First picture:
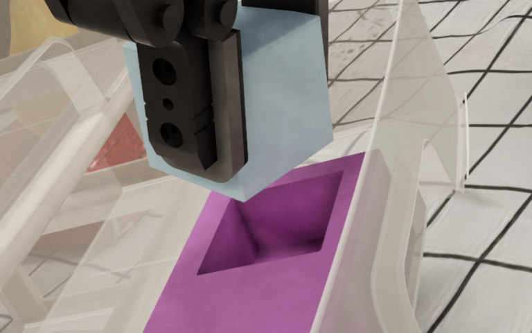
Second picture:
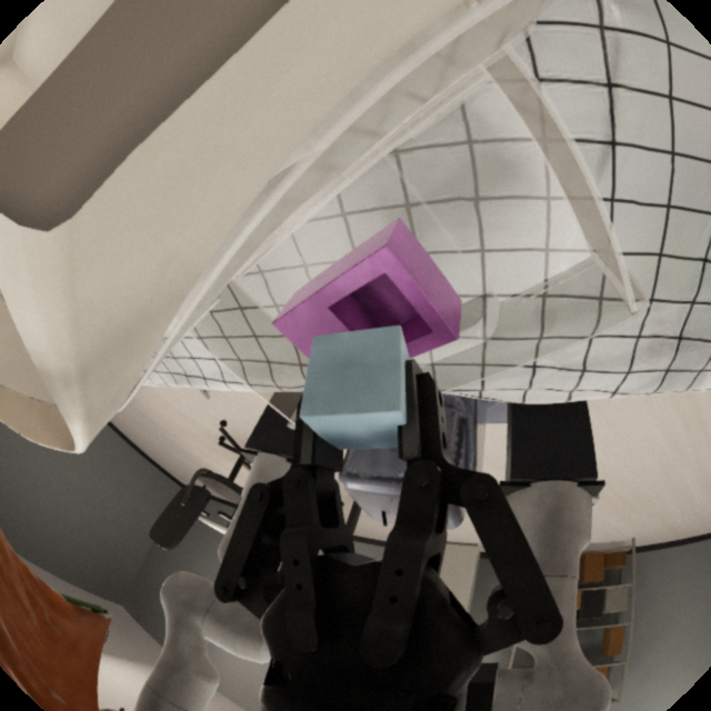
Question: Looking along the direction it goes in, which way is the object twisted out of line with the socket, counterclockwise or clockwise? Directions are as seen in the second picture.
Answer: It's twisted 28° clockwise out of line.
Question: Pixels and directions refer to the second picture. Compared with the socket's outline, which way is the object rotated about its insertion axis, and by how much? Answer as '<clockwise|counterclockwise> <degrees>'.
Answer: clockwise 28
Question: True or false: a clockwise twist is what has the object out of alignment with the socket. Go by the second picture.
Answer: True
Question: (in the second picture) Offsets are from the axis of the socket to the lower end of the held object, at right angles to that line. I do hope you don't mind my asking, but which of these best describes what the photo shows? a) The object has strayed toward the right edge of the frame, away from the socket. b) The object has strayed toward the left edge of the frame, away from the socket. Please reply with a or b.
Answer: a
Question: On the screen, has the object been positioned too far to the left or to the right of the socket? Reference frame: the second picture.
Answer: It has been positioned too far to the right.
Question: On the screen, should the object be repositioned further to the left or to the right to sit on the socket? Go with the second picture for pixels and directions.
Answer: It should be repositioned further to the left.
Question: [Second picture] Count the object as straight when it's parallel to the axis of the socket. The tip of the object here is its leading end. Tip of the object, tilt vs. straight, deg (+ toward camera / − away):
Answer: 7°
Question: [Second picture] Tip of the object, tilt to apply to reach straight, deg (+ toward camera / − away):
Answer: -7°
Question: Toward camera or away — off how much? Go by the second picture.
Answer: 1.6 mm away from the camera.
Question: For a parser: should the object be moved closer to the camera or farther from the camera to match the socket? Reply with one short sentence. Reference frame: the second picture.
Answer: It should be moved closer to the camera.
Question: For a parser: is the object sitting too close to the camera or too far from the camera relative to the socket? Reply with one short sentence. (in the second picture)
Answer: It is too far from the camera.
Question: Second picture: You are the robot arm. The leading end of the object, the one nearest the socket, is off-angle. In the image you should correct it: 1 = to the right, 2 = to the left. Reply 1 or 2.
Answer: 1
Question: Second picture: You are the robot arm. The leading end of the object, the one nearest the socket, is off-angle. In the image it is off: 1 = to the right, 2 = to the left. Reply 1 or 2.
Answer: 2
